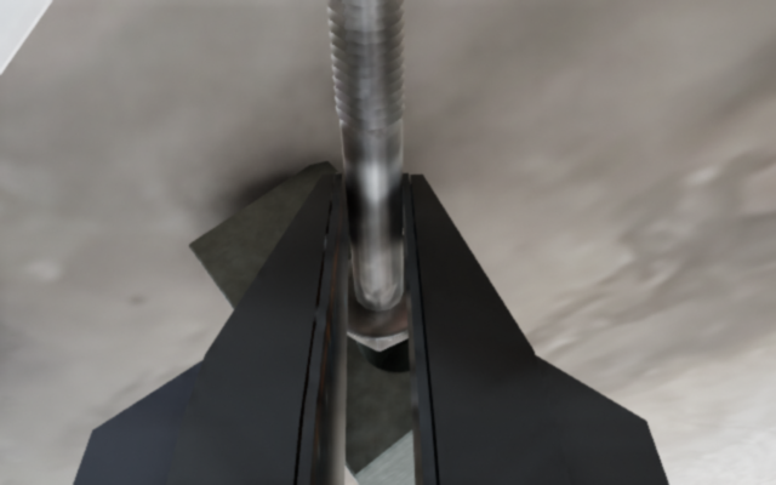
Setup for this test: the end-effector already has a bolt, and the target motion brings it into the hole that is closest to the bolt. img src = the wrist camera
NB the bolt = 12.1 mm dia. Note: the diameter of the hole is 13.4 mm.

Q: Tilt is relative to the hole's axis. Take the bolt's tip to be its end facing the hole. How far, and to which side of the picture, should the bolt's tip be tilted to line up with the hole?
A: 11° to the right
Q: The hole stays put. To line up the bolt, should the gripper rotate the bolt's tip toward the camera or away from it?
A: Rotate the tip 3° away from the camera.
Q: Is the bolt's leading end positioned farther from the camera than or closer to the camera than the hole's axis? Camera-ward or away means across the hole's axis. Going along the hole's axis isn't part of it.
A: closer
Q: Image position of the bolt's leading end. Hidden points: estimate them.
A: (380, 320)
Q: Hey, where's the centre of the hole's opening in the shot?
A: (401, 330)
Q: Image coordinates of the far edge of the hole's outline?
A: (388, 293)
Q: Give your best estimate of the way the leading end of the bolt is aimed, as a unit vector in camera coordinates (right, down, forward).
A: [0.01, 0.67, 0.75]
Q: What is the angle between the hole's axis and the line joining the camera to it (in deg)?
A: 30
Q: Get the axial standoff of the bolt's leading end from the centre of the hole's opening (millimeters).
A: 18.3
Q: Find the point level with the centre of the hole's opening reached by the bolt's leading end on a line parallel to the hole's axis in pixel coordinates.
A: (404, 385)
